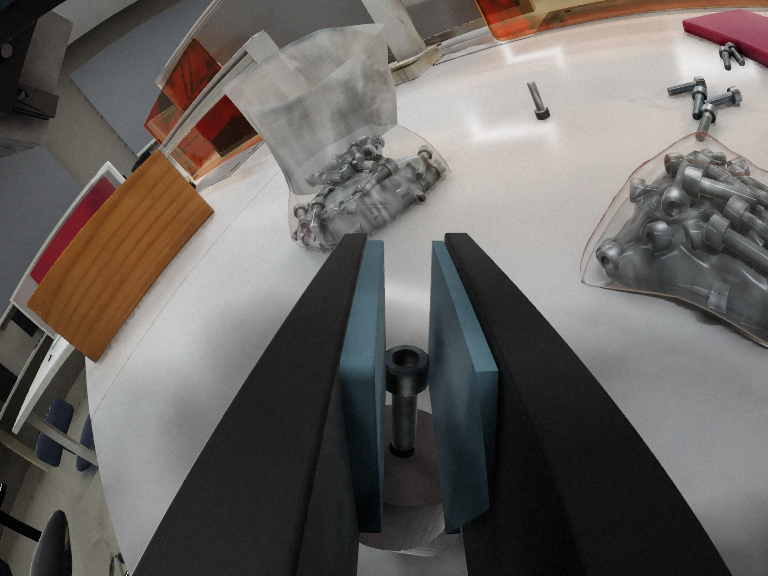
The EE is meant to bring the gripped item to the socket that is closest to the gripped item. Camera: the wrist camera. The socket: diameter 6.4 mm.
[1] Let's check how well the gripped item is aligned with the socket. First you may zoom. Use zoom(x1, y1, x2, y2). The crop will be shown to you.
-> zoom(330, 310, 500, 480)
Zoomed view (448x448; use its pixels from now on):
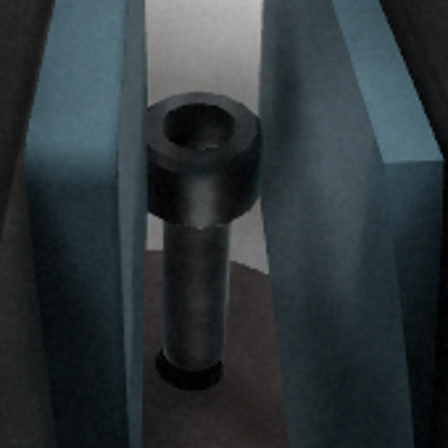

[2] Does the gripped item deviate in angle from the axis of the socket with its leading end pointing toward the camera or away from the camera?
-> Away

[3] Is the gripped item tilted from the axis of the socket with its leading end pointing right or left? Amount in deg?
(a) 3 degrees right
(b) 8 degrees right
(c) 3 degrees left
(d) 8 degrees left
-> b

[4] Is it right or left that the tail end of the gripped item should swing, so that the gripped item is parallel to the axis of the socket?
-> Right
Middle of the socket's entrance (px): [189, 366]
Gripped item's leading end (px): [193, 350]
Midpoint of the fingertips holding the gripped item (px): [199, 2]
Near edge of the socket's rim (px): [182, 390]
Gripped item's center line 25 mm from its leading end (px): [198, 136]
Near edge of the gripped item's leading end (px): [188, 374]
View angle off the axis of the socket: 46 degrees
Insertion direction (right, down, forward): [-0.15, 0.93, 0.35]
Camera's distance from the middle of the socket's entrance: 9.2 cm
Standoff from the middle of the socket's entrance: 2 mm
